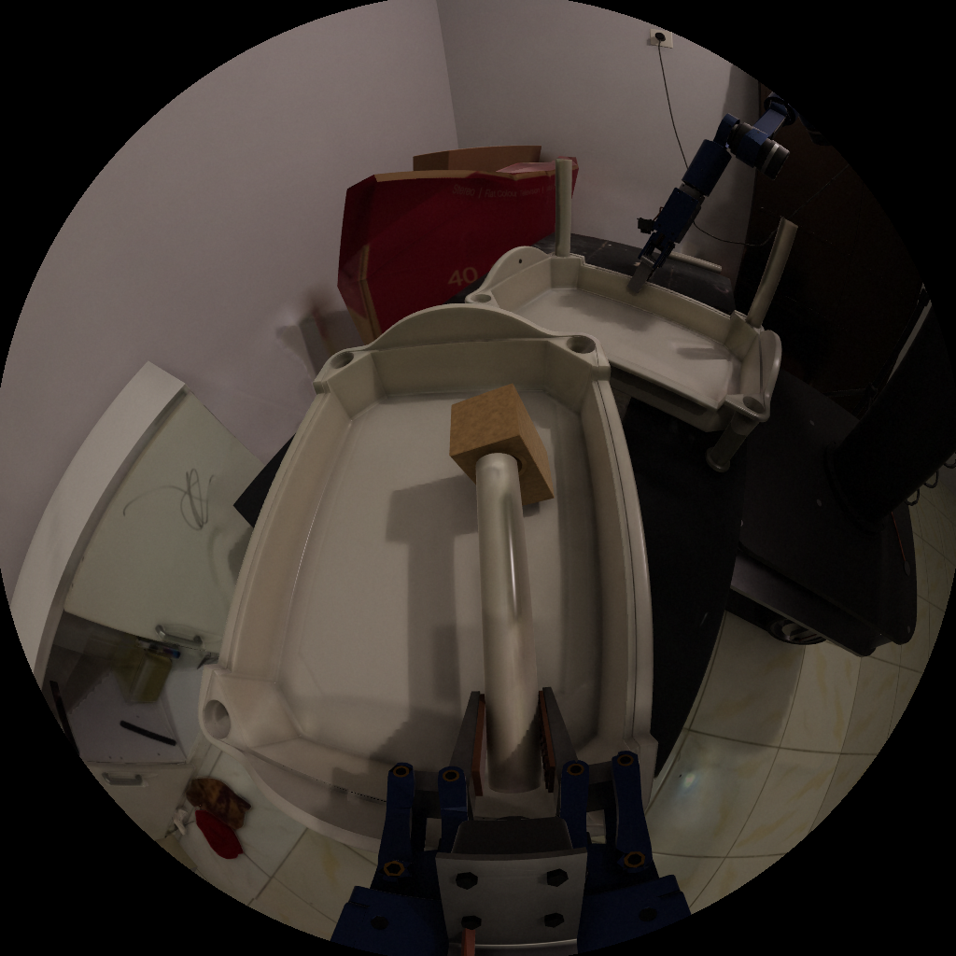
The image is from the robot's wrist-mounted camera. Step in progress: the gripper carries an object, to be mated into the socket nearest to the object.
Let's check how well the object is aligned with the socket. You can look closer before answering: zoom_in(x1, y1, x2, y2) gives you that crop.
zoom_in(400, 380, 600, 580)
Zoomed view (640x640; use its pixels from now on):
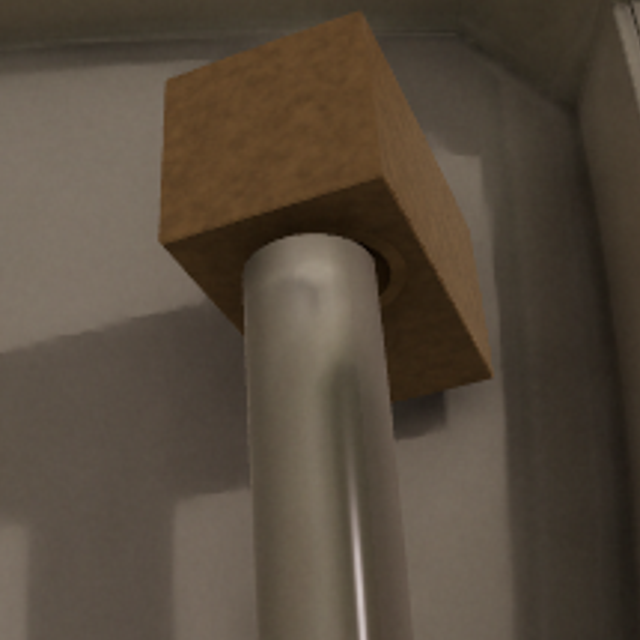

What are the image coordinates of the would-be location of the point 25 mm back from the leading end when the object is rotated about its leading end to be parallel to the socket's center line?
[315, 380]

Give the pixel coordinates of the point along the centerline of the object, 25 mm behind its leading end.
[317, 383]

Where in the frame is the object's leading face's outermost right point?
[374, 266]

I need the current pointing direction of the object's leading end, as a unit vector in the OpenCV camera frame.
[-0.04, -0.85, 0.53]

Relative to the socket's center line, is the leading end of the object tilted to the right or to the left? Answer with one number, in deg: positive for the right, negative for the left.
-0.7

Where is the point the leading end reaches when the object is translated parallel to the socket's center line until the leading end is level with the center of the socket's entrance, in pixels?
[308, 262]

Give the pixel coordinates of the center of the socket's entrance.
[325, 279]

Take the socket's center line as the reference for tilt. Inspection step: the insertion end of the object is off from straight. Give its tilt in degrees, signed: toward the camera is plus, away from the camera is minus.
2.0°

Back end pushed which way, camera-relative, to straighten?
Toward the camera.

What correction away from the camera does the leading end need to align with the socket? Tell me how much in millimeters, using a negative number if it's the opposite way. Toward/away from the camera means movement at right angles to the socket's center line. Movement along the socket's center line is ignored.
+6.0

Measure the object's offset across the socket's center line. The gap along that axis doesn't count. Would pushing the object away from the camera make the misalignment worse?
No

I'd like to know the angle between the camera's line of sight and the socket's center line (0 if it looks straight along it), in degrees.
54.7

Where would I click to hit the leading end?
[308, 271]

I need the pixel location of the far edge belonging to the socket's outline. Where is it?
[327, 315]

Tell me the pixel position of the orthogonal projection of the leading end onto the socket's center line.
[325, 287]
